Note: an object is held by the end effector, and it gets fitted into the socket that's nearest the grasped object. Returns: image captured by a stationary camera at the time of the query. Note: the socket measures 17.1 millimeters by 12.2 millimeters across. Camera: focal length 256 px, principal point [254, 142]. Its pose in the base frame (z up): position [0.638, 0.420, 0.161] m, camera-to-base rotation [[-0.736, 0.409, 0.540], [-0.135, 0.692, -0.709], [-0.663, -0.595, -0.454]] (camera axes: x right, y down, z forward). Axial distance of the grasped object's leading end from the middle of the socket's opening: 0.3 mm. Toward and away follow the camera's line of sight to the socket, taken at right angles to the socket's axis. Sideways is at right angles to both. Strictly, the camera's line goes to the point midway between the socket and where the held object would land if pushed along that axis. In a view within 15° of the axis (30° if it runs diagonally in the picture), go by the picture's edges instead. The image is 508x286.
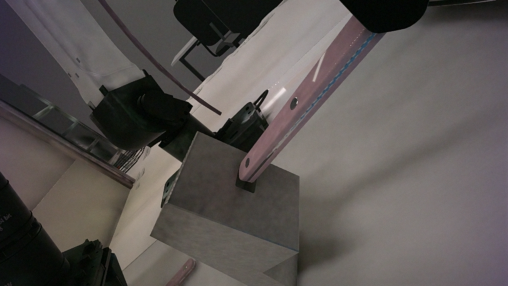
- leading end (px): [244, 175]
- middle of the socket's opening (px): [247, 177]
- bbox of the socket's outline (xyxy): [234, 162, 258, 193]
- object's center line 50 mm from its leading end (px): [291, 118]
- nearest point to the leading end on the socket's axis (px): [247, 177]
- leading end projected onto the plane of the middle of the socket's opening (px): [244, 175]

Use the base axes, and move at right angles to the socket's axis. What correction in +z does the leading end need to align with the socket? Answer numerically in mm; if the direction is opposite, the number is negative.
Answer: -2

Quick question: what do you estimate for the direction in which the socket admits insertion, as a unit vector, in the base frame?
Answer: [0.93, 0.00, -0.36]

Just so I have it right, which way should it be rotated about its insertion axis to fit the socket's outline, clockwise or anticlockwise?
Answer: Clockwise

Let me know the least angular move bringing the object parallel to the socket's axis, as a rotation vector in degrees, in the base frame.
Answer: [0, 0, 1]
